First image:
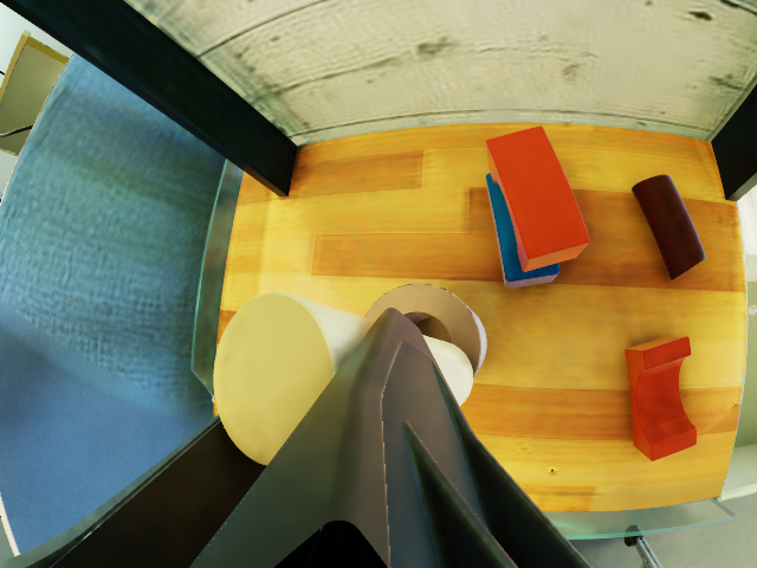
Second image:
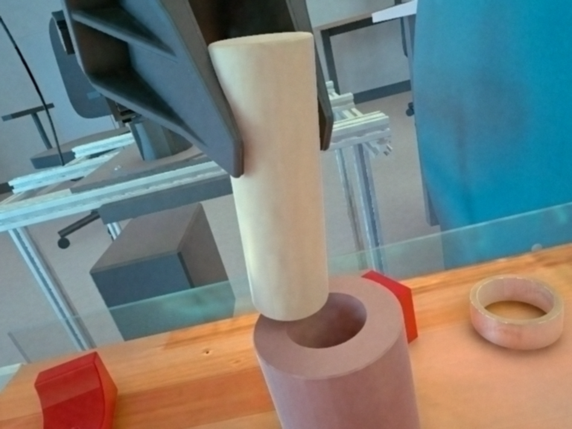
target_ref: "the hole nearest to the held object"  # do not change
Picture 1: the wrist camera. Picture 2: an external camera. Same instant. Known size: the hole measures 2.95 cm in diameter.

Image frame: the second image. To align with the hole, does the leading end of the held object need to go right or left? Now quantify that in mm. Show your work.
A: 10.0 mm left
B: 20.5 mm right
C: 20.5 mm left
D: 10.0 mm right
Leading end at [290, 294], hole at [325, 318]
Gap along the axis ≈ 5.3 mm
Pushed straight in, it lands at [293, 306]
Its miss has a component of 27.2 px left
Scale that way ≈ 2.71 px/mm
Offset = 27.2 / 2.71 = 10.0 mm
Answer: D
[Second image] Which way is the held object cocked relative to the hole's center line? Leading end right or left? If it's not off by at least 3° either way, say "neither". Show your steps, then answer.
Leading end at [290, 294]
50 mm back along its center line: [275, 171]
If it were straight, that would be at [254, 171]
The difference has a component of 20.4 px right
At about 3.1 px/mm, that's 20.4 / 3.1 = 6.6 mm
Its back end leans asin(6.6 / 50) = 8° that way, so its leading end points left
Answer: Left
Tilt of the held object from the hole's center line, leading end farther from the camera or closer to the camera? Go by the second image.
Farther
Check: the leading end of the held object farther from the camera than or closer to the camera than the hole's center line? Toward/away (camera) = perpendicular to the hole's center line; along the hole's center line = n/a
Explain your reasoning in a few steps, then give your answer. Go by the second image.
The second image: leading end at [290, 294], hole at [325, 318]
The first image: leading end at [437, 377], hole at [415, 347]
Let g be the gap along the axis, d the offset away from the second image's camera, and s the offset to the right in the second image
s ≈ -10.0 mm
In the second image it looks 11.1 mm out along the axis: 0.78 g + 0.62 d + 0.03 s = 11.1
In the first image it looks 12.9 mm across the axis (down is positive): 0.99 d - 0.12 s = 12.9
Solving: g = 5.2 mm, d = 11.8 mm
Answer: Farther
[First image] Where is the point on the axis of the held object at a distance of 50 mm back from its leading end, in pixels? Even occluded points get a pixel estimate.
[377, 380]
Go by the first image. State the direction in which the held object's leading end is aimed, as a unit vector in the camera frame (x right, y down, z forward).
[0.46, 0.24, 0.85]
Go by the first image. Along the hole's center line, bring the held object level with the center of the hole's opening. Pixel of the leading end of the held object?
[439, 376]
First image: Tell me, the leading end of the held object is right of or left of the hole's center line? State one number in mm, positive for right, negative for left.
9.9
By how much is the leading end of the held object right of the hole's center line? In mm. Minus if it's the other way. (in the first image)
9.9
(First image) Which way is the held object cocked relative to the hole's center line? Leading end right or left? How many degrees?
Right, 8°
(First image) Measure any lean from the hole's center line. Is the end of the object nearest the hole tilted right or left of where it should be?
right
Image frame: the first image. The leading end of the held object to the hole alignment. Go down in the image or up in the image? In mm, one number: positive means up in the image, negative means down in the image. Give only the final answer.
11.8
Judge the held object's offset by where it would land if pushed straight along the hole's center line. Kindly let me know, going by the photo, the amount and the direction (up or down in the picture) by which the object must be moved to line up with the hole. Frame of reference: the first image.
Up, 11.8 mm
